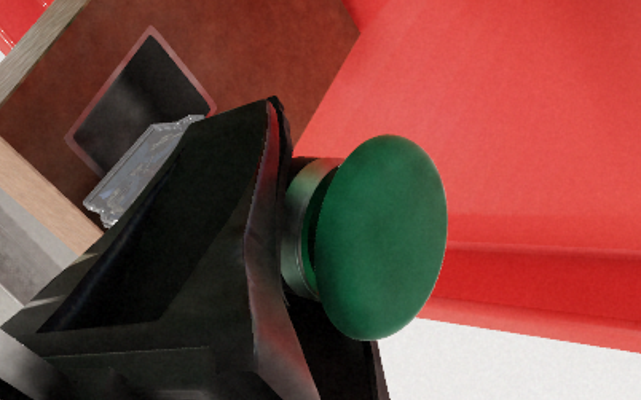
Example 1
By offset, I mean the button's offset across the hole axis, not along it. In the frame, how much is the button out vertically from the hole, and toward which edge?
21.1 mm, toward the bottom edge

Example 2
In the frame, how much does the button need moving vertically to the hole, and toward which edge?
21.1 mm, toward the top edge

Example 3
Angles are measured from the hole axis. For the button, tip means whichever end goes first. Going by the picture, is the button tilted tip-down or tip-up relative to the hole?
tip-up

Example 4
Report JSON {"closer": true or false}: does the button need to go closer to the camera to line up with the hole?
{"closer": false}

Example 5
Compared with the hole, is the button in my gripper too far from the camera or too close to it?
It's too close to the camera.

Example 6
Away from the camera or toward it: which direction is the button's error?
Toward the camera.

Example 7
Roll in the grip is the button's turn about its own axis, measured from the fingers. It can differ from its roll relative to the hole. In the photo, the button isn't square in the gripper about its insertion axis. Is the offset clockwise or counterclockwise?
Clockwise

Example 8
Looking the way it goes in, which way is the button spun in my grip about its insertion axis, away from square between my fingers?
Clockwise

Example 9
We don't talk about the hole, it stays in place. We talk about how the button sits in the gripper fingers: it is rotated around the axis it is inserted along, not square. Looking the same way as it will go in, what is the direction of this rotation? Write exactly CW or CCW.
CW

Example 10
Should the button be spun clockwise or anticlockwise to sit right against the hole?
anticlockwise

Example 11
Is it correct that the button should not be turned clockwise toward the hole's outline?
Yes

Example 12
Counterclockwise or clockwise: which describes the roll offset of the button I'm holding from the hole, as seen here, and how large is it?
Clockwise, 5°.
